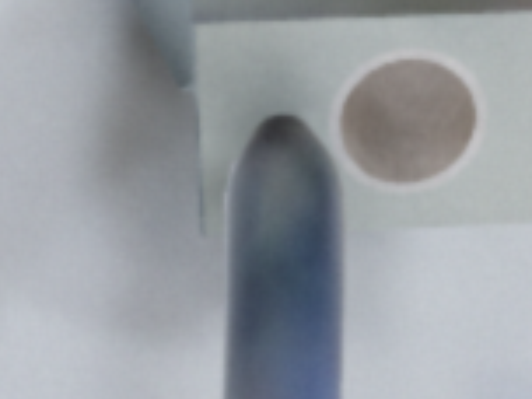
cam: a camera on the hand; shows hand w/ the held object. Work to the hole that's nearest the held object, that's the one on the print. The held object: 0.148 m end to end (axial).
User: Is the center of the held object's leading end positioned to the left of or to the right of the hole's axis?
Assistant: left
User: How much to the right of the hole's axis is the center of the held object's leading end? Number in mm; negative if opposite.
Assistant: -14.2
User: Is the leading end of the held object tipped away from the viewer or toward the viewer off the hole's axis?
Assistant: toward
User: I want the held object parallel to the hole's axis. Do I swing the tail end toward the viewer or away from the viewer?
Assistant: toward
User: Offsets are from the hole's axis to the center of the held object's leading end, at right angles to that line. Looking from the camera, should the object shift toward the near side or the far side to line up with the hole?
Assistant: Far side
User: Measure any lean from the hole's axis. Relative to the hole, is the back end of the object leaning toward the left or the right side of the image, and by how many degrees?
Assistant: Toward the left side, 2 degrees
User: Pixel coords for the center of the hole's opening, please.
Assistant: (407, 122)
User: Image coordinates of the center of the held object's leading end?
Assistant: (282, 136)
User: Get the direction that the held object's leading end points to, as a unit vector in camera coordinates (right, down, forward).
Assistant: [-0.04, -0.51, 0.86]
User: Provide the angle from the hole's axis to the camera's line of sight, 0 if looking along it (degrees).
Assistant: 30 degrees
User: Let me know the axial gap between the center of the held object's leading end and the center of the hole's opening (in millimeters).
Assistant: 3.3 mm
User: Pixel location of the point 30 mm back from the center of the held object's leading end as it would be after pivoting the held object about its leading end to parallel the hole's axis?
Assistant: (290, 284)
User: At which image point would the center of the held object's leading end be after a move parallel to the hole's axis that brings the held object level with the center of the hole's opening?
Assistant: (281, 121)
